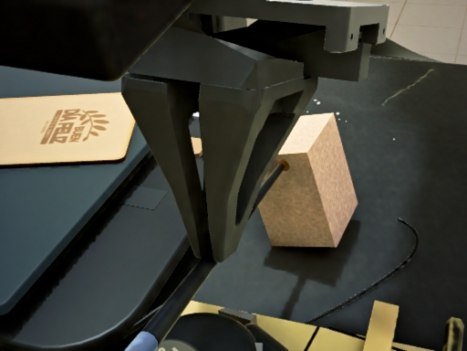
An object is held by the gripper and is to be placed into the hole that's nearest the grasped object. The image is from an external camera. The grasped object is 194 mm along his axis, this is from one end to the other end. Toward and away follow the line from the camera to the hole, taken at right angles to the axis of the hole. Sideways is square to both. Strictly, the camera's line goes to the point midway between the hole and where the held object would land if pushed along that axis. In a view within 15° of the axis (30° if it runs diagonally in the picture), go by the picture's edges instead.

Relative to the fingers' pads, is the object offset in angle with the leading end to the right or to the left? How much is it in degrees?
0°

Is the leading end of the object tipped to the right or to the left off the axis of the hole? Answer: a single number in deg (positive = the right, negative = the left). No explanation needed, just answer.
+2

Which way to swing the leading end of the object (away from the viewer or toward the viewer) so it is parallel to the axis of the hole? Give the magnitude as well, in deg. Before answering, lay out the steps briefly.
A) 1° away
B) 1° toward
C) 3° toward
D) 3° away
If it were straight, the object would be seen about 39° from end-on
It's seen about 36° from end-on
Its tail end leans 39 - 36 = 3° toward the viewer, so its leading end points away from the viewer
So: C

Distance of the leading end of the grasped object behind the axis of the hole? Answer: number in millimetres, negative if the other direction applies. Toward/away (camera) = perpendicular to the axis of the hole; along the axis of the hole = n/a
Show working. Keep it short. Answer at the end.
Leading end at [281, 166], hole at [283, 165]
Gap along the axis ≈ 1.2 mm
Pushed straight in, it lands at [282, 165]
Its miss has a component of 0.5 px away from the viewer
Scale that way ≈ 1.58 px/mm
Offset = 0.5 / 1.58 = 0.3 mm
So: +0.3

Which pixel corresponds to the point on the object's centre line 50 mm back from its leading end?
[239, 220]

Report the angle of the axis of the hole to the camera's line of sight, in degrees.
39°

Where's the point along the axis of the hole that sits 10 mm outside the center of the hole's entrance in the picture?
[276, 176]

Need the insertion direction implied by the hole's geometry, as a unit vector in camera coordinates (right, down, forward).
[0.42, -0.53, 0.74]

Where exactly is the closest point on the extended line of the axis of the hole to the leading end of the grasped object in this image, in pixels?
[282, 167]

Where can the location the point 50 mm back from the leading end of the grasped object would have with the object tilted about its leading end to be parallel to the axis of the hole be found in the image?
[239, 226]
